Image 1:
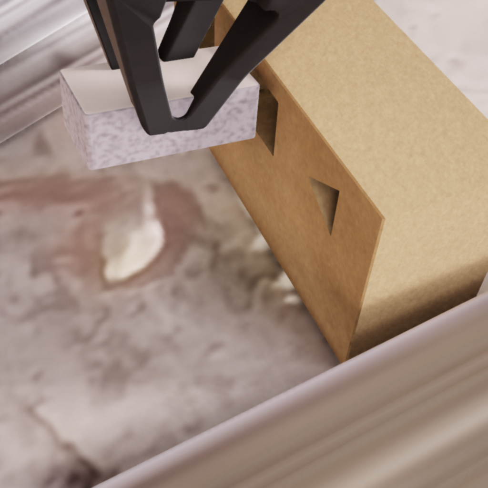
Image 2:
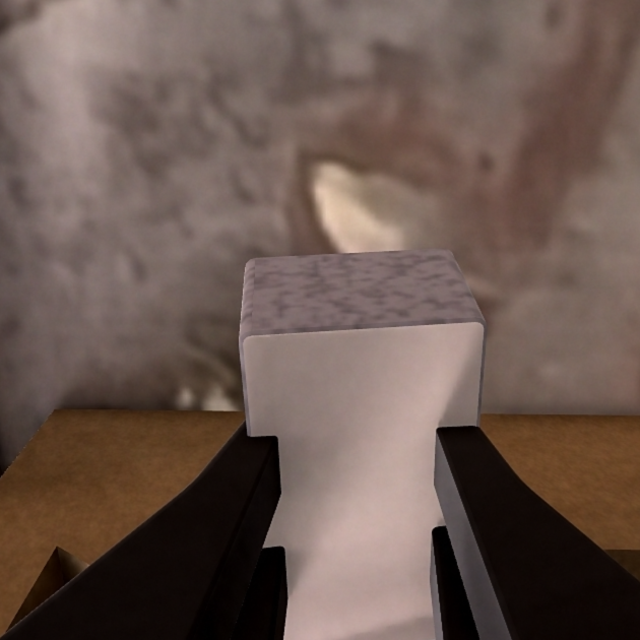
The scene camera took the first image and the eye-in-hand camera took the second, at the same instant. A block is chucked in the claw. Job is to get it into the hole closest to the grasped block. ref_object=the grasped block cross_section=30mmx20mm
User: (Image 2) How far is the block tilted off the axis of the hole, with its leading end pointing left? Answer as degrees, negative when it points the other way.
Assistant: 0
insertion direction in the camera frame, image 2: [0.01, 0.94, 0.35]
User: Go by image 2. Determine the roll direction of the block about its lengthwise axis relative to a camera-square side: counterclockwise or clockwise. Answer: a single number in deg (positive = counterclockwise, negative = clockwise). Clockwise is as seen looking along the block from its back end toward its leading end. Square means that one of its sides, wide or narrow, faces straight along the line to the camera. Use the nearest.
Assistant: 5
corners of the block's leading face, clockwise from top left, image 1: (223, 44), (261, 85), (256, 138), (220, 95)
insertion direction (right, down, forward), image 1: [0.91, -0.30, 0.29]
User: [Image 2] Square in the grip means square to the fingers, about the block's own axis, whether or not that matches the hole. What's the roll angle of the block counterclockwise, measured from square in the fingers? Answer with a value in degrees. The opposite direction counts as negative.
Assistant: 6
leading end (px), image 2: (360, 594)
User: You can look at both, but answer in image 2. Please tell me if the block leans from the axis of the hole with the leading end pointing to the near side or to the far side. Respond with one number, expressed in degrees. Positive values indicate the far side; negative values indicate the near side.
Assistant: 6
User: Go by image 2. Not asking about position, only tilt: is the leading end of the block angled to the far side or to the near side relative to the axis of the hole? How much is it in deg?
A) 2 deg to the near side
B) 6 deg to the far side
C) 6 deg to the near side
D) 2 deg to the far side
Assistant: B
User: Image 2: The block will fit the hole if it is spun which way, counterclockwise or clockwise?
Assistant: clockwise
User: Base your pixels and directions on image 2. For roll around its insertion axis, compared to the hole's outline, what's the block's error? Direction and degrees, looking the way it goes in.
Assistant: Counterclockwise 8°
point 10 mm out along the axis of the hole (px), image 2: (358, 548)
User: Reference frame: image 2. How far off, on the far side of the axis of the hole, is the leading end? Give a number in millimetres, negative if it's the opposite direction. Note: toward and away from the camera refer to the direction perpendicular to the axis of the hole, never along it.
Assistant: -5.4
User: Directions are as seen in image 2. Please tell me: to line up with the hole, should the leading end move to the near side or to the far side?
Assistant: far side
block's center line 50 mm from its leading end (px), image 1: (97, 115)
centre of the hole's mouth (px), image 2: (359, 594)
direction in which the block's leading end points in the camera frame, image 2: [0.00, 0.90, 0.44]
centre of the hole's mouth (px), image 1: (254, 99)
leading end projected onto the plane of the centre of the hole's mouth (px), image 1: (254, 86)
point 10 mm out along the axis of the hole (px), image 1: (228, 107)
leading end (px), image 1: (239, 90)
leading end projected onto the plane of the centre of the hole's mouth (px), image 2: (360, 619)
